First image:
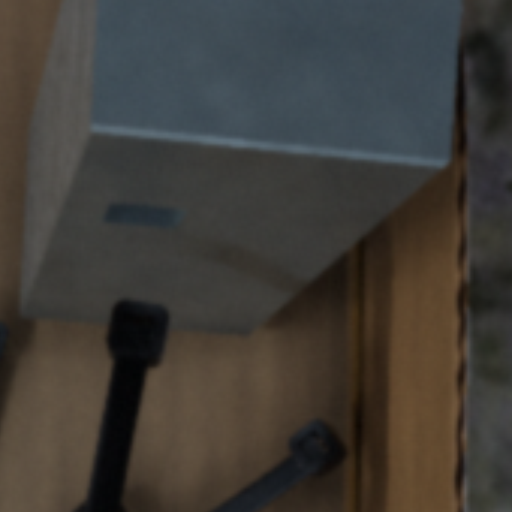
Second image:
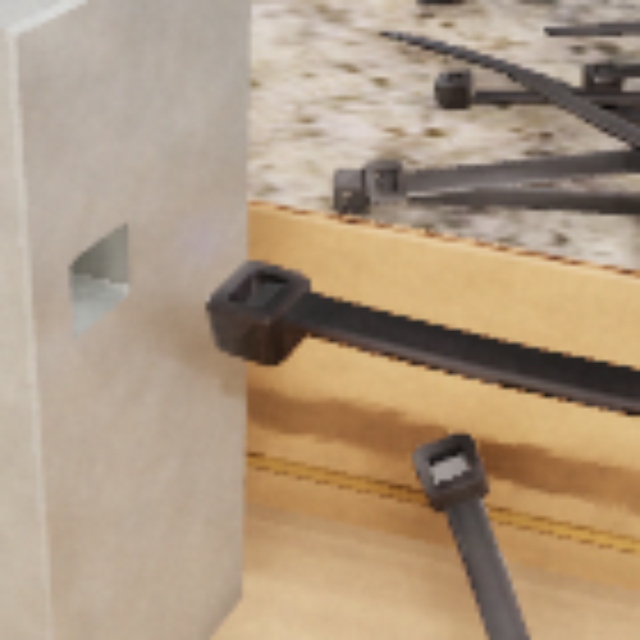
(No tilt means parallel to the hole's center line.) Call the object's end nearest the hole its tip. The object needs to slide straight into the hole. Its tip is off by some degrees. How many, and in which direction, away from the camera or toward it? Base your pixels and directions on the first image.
6.9 degrees, away from the camera.

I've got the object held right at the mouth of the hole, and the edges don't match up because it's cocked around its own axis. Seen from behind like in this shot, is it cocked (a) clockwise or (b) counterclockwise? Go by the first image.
b

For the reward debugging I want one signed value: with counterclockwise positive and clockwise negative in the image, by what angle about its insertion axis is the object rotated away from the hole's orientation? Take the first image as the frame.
14.1°
